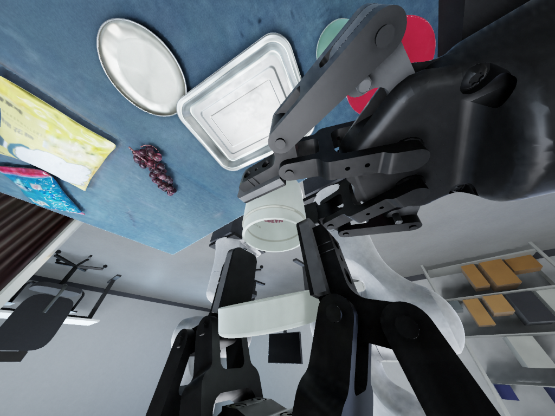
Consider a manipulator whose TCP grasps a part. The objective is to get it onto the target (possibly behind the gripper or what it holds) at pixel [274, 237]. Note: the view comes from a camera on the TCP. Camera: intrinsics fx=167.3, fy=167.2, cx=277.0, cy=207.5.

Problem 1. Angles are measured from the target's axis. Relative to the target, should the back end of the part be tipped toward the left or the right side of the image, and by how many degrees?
Toward the left side, 10.4 degrees
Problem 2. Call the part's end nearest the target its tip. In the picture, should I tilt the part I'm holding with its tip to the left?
No
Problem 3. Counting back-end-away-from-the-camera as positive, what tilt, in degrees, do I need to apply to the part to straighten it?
-14.2 degrees
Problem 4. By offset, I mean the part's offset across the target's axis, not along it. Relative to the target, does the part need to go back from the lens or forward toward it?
Back from the lens, 8.1 mm.
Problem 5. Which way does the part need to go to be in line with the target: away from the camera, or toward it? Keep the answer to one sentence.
It needs to go away from the camera.
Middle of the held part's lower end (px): (273, 297)
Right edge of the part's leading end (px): (323, 287)
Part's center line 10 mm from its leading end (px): (276, 320)
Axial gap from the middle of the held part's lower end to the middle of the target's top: 39.8 mm
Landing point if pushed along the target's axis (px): (274, 231)
